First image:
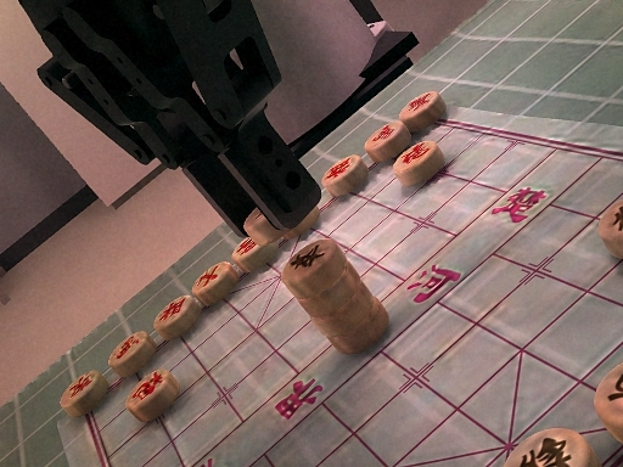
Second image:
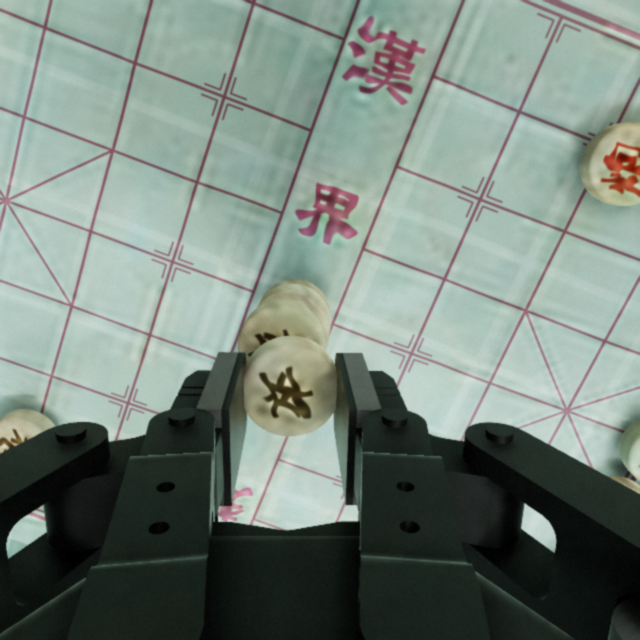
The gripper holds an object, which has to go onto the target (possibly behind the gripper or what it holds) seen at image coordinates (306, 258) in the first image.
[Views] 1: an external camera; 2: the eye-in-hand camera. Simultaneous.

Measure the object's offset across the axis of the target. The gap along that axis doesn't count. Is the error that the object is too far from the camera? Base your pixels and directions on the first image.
Yes
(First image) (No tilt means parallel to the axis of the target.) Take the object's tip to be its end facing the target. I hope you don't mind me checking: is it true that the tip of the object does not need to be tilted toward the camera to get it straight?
Yes
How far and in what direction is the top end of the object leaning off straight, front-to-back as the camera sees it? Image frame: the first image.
5.2° away from the camera
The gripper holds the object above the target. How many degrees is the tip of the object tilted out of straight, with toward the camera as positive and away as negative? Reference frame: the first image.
+5.2°
